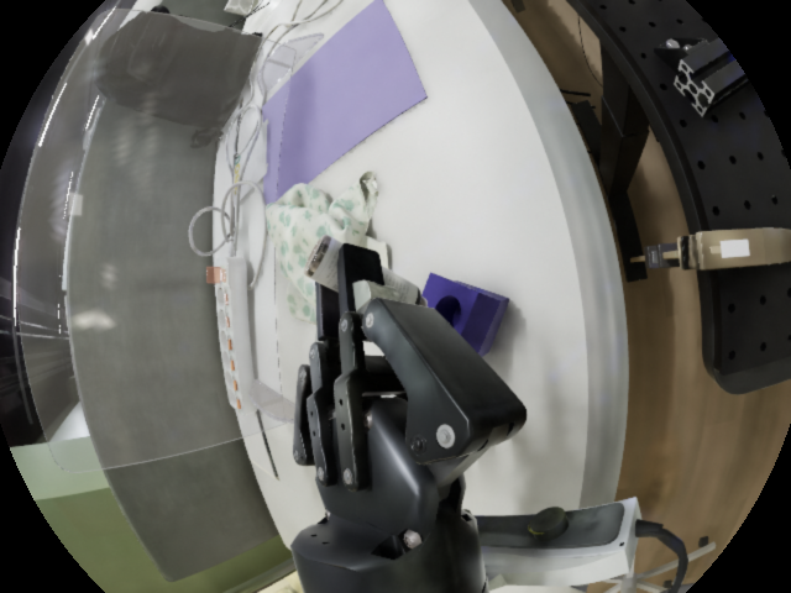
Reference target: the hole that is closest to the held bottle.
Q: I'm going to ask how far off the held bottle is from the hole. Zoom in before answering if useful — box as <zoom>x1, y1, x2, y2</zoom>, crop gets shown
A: <zoom>290, 180, 510, 400</zoom>
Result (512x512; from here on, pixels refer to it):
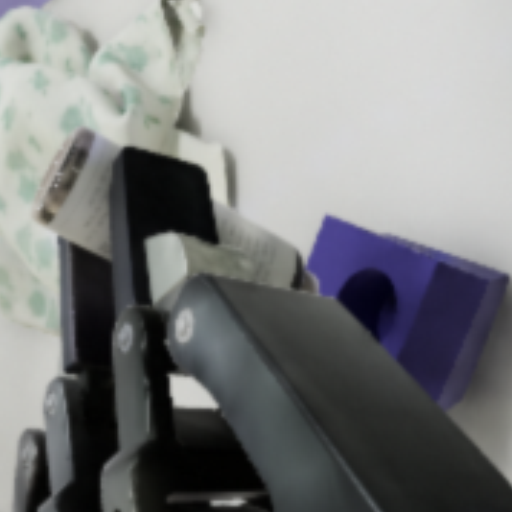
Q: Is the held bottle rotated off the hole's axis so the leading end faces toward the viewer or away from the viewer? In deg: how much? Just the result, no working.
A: Toward, 8°
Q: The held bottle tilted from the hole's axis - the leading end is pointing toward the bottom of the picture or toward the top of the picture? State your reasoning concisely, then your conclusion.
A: Leading end at [298, 301]
50 mm back along its center line: [130, 211]
If it were straight, that would be at [125, 256]
The difference has a component of 45.6 px toward the top of the picture
At about 4.54 px/mm, that's 45.6 / 4.54 = 10.0 mm
Its back end leans asin(10.0 / 50) = 12° that way, so its leading end points toward the bottom of the picture
Final answer: Down
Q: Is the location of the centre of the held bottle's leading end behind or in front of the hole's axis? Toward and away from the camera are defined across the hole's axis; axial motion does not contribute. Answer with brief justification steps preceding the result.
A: Leading end at [298, 301], hole at [363, 309]
Gap along the axis ≈ 28.3 mm
Pushed straight in, it lands at [371, 319]
Its miss has a component of 9.7 px toward the viewer
Scale that way ≈ 2.52 px/mm
Offset = 9.7 / 2.52 = 3.8 mm
Final answer: In front
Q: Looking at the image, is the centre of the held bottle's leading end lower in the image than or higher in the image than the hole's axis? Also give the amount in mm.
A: Lower, 2.3 mm
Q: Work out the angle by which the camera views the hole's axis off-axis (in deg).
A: 44°
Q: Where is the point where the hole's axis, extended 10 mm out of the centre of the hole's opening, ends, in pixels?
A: [339, 303]
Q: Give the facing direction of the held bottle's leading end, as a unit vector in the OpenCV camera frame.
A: [0.79, 0.42, 0.44]
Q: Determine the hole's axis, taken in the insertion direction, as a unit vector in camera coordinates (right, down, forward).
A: [0.79, 0.22, 0.58]
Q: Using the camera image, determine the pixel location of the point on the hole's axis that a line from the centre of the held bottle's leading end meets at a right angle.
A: [291, 290]
